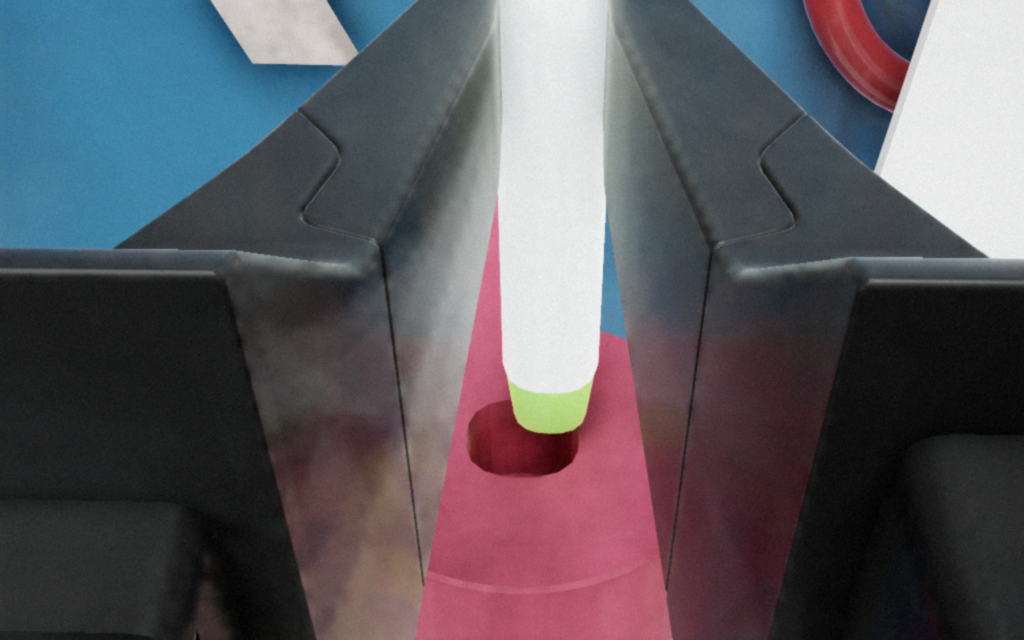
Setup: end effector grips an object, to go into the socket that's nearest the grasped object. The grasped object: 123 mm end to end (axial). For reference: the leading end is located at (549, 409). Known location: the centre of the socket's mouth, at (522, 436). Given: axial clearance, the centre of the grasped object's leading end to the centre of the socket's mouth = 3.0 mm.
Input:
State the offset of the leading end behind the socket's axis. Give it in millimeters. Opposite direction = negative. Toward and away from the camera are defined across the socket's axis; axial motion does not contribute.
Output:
1.8
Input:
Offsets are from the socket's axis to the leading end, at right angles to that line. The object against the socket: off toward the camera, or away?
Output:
away
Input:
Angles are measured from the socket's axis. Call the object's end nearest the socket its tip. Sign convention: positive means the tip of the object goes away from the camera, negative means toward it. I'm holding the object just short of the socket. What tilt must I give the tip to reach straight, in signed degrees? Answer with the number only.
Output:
-9
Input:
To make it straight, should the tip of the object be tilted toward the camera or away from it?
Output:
The tip should be tilted 9° toward the camera.
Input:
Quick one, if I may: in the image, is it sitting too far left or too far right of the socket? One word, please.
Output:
right
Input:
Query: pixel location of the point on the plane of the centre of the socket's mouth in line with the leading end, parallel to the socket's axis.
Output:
(549, 427)
